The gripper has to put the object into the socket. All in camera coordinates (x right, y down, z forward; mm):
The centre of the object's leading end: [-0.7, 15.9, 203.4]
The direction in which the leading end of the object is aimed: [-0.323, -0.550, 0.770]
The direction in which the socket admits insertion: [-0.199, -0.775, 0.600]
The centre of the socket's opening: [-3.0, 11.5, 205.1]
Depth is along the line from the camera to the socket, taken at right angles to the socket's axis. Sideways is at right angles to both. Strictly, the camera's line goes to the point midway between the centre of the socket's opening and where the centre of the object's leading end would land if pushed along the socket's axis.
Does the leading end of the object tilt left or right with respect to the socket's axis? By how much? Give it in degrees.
Left, 9.7 degrees

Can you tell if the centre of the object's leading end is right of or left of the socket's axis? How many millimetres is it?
Right, 1.2 mm

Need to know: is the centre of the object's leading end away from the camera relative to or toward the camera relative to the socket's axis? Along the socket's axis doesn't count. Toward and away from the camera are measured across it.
Away

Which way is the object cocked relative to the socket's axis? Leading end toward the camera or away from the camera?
Away
